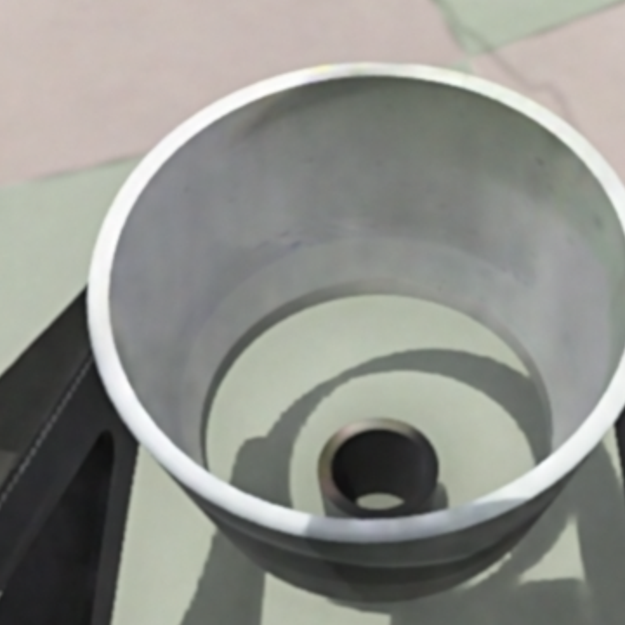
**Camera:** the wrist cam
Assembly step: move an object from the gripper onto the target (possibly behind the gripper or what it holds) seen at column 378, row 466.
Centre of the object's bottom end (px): [376, 435]
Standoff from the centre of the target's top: 4 mm
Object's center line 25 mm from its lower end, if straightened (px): [375, 366]
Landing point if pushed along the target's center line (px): [376, 444]
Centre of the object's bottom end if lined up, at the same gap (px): [377, 458]

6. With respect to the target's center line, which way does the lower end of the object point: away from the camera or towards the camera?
Away

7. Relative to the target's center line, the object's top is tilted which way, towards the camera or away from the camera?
Towards

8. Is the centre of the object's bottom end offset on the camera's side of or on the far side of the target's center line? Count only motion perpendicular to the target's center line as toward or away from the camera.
Far side

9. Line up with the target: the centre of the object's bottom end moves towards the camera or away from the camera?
Towards
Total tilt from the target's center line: 5°
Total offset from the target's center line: 4 mm
